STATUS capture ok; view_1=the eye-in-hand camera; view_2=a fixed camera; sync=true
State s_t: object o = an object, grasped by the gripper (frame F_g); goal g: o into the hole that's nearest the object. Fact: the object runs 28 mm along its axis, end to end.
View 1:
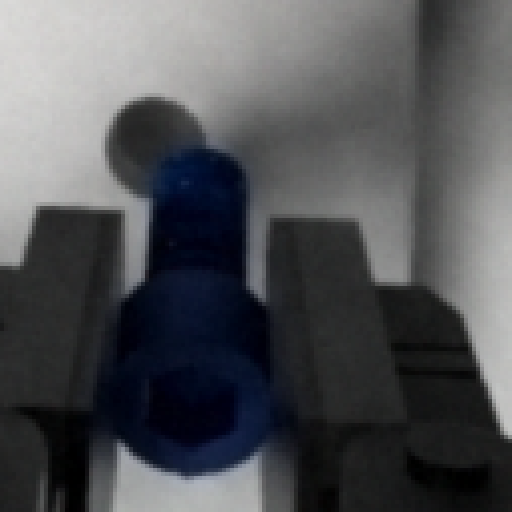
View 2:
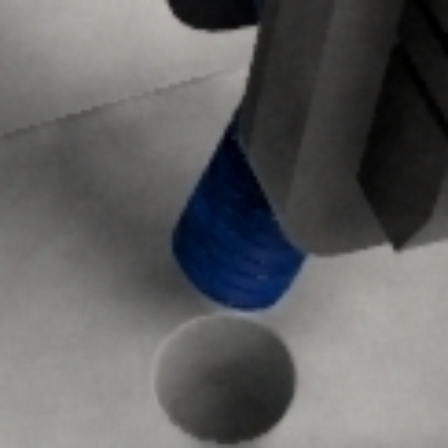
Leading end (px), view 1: [200, 184]
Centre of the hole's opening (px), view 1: [155, 148]
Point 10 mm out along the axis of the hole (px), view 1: [145, 172]
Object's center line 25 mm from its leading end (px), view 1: [191, 379]
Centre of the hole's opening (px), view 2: [224, 376]
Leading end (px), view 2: [228, 262]
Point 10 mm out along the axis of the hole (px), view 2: [232, 289]
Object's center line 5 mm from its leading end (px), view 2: [258, 209]
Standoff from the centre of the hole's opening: 5.5 mm
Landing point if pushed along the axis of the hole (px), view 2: [224, 310]
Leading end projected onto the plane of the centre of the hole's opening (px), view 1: [204, 170]
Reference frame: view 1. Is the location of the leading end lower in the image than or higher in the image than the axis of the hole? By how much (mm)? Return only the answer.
Lower, 1.9 mm
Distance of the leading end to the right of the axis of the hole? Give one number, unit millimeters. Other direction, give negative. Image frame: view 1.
4.4
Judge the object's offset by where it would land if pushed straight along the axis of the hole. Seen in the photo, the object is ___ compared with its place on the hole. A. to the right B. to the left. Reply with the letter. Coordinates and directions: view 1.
A
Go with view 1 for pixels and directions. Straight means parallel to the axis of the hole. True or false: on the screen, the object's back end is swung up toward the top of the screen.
False
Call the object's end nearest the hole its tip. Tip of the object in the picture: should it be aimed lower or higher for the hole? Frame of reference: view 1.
lower
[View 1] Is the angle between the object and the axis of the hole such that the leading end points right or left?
Left
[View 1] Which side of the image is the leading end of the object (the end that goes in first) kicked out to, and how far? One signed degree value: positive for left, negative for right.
2.0°
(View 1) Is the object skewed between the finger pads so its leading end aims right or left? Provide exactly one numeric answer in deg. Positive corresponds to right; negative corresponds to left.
0.9
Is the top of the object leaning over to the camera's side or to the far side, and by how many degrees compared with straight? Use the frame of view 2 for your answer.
To the far side, 12.3 degrees.
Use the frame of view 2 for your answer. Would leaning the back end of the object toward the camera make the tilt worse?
No
